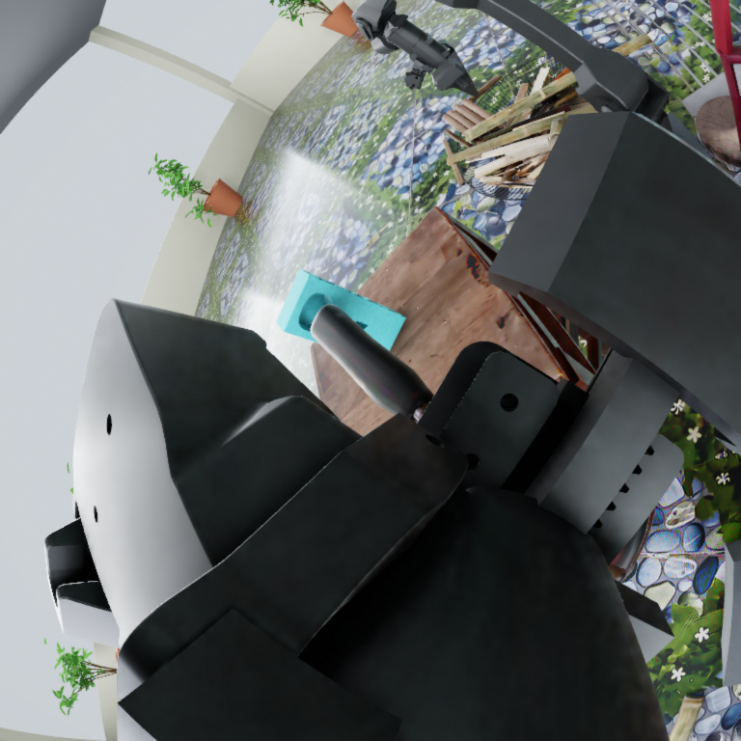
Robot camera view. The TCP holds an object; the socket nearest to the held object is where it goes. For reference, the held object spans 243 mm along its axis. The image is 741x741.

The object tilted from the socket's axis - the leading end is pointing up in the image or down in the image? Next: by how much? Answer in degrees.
up, 1.2 degrees

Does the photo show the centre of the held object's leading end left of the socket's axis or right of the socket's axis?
right

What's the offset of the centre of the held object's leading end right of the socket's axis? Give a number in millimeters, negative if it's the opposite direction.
2.6

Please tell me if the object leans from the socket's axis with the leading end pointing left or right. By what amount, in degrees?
right, 1.2 degrees

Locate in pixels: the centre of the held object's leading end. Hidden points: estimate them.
(325, 321)

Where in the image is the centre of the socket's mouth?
(315, 312)

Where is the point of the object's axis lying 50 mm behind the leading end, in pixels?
(354, 348)

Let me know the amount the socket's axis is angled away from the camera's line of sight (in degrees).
27.6 degrees

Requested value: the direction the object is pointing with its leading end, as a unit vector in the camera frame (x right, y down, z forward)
[-0.46, -0.45, 0.77]

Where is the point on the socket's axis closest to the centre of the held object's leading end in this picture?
(322, 318)

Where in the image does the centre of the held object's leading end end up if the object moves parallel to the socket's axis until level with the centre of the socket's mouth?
(319, 316)
